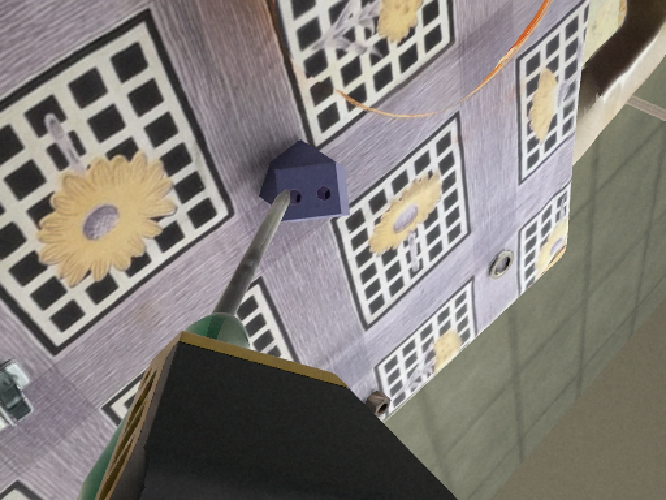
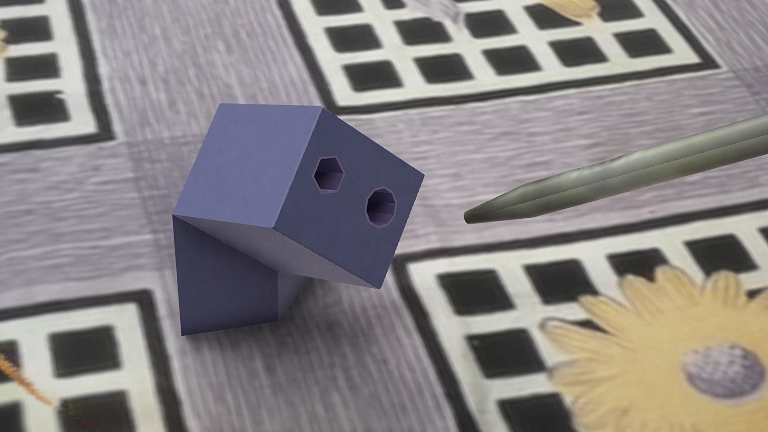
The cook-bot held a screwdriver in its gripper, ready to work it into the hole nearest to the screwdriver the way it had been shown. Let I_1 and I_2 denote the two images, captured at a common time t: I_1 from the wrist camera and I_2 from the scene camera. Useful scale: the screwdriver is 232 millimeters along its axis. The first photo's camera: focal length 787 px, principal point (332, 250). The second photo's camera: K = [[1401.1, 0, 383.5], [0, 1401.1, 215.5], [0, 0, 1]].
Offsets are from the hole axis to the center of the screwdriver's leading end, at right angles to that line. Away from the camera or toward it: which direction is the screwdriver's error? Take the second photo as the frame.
Toward the camera.
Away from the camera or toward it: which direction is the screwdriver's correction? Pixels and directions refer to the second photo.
Away from the camera.
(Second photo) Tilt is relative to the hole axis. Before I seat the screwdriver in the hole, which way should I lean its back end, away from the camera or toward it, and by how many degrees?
Toward the camera, by 4.5 degrees.
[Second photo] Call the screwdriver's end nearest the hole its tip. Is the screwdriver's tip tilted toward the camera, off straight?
Yes.
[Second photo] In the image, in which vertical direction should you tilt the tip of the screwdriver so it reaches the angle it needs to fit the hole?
Up
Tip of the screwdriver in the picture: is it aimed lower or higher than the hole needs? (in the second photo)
lower
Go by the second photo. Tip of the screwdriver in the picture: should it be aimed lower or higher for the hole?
higher
